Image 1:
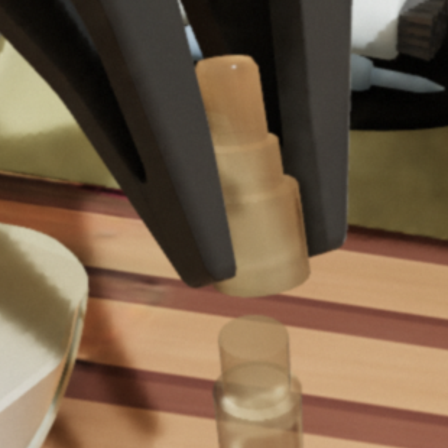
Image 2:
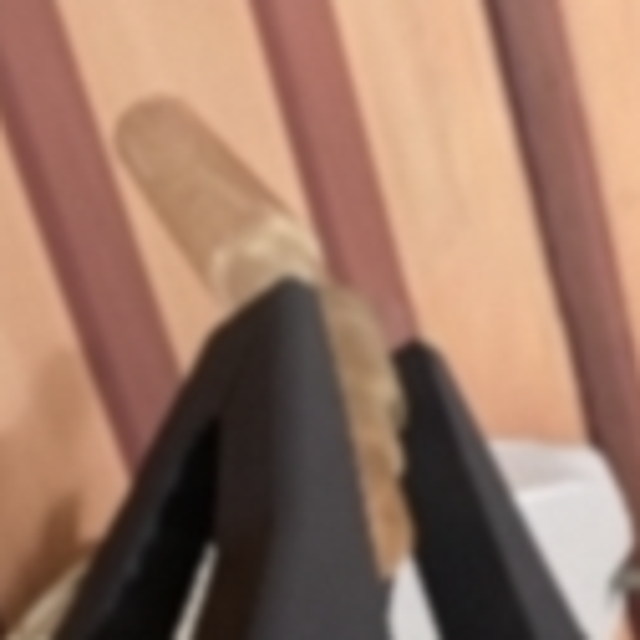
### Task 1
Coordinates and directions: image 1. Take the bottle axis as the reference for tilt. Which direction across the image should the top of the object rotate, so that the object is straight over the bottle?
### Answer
Right
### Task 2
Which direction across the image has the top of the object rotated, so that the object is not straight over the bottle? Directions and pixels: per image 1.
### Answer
Left
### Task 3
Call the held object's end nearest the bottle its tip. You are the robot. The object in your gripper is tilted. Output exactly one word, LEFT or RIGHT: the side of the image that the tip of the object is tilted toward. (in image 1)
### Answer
RIGHT
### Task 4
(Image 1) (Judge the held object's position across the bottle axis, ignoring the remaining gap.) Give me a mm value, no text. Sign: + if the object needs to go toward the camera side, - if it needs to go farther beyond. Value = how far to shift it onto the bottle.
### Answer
0.8
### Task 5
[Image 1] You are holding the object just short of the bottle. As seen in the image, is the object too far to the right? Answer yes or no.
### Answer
Yes
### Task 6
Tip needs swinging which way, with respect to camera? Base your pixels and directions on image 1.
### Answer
Away from the camera.
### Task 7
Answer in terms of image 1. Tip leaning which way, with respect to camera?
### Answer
Toward the camera.
